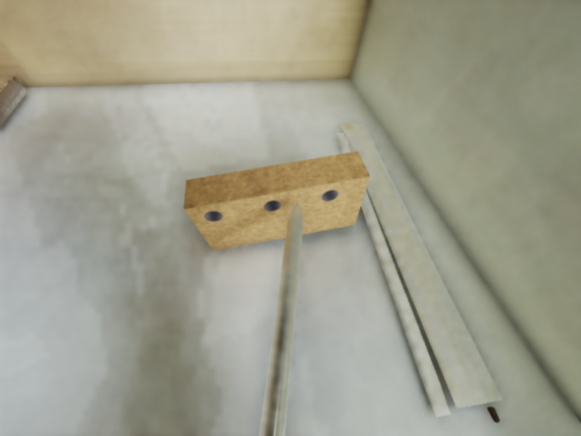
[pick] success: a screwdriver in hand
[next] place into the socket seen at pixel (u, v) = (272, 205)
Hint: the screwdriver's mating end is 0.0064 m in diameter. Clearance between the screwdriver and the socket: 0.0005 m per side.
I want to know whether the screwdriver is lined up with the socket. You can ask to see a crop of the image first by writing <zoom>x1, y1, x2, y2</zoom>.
<zoom>230, 140, 350, 260</zoom>
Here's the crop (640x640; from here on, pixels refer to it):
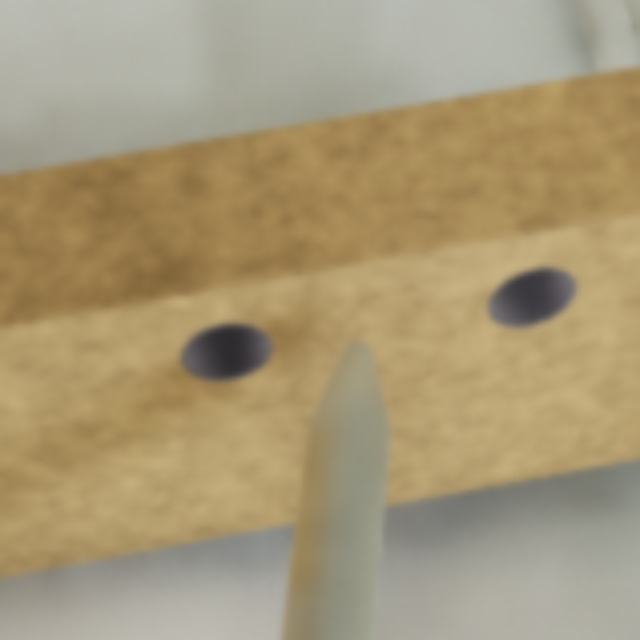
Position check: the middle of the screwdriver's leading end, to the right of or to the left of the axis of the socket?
right
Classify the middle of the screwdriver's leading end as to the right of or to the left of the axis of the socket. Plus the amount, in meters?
right, 0.0108 m
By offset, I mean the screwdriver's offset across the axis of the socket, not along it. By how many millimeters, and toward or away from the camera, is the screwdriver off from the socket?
5.9 mm toward the camera.
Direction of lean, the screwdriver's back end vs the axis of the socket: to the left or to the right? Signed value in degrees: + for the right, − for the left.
-16
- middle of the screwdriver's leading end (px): [358, 348]
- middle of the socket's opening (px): [226, 352]
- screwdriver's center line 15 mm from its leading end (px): [341, 508]
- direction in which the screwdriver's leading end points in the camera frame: [0.10, -0.81, 0.58]
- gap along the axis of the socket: 0.0068 m
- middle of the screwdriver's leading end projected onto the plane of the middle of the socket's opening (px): [342, 283]
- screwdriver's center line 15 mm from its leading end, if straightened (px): [397, 507]
